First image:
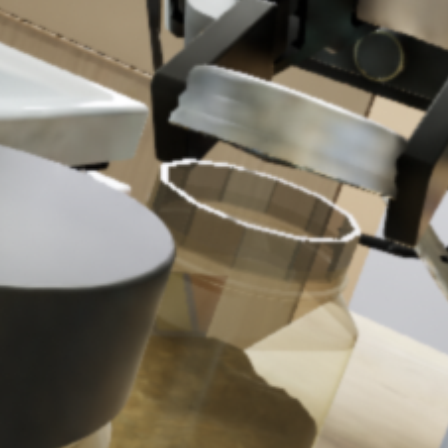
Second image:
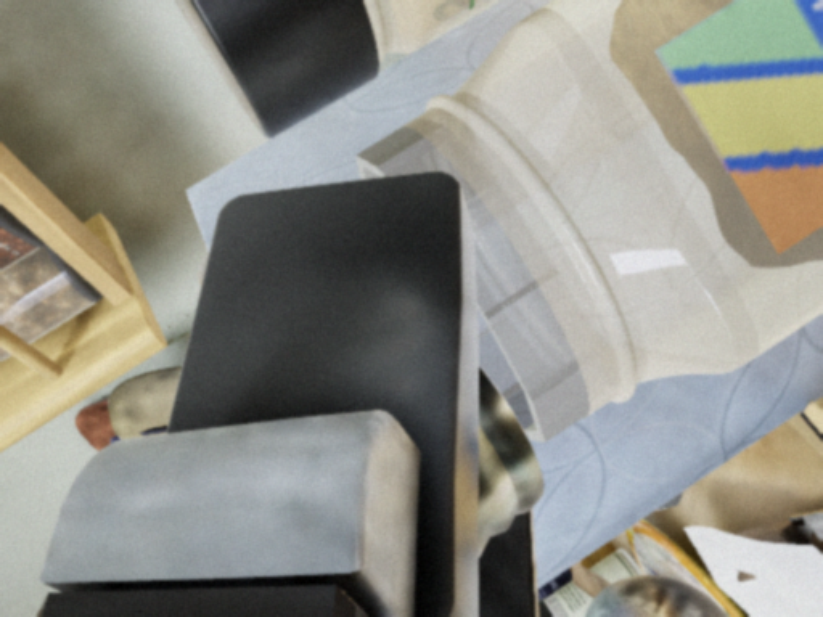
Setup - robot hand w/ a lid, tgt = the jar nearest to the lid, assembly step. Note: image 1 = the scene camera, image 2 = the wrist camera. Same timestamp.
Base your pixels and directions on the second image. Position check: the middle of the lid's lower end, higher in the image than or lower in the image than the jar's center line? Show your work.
Leading end at (399, 354), jar at (445, 301)
Gap along the axis ≈ 7.7 mm
Pushed straight on, it lands at (456, 318)
Its miss has a component of 19.5 px toward the bottom of the picture
Scale that way ≈ 8.8 px/mm
Offset = 19.5 / 8.8 = 2.2 mm
So: lower
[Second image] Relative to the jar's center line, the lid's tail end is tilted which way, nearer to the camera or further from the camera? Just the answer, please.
nearer
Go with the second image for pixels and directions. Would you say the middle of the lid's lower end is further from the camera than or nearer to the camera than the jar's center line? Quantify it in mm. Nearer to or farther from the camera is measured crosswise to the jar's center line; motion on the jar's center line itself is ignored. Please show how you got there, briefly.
The second image: leading end at (399, 354), jar at (445, 301)
The first image: leading end at (286, 162), jar at (263, 199)
Let g be the gap along the axis, d the offset away from the second image's camera, and s the offset downward in the second image
s ≈ 2.2 mm
In the second image it looks 7.6 mm out along the axis: 0.99 g + 0.12 d = 7.6
In the first image it looks 1.7 mm across the axis (right is positive): 0.59 d + 0.8 s = 1.7
Solving: g = 7.7 mm, d = -0.1 mm
So: 0.1 mm nearer
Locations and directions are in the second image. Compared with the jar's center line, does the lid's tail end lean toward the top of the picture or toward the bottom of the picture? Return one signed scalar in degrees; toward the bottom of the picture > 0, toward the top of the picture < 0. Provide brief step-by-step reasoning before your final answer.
Leading end at (399, 354)
10 mm back along its center line: (332, 414)
If it were straight, that would be at (323, 403)
The difference has a component of 13.6 px toward the bottom of the picture
At about 9.05 px/mm, that's 13.6 / 9.05 = 1.5 mm
Its tail end leans asin(1.5 / 10) = 9° that way, so its leading end points toward the top of the picture
So: +9
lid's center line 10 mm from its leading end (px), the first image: (304, 113)
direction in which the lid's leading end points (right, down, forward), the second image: [0.73, -0.63, 0.27]
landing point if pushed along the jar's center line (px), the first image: (273, 200)
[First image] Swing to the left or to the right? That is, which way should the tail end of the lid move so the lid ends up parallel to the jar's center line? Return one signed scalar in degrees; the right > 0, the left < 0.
-1
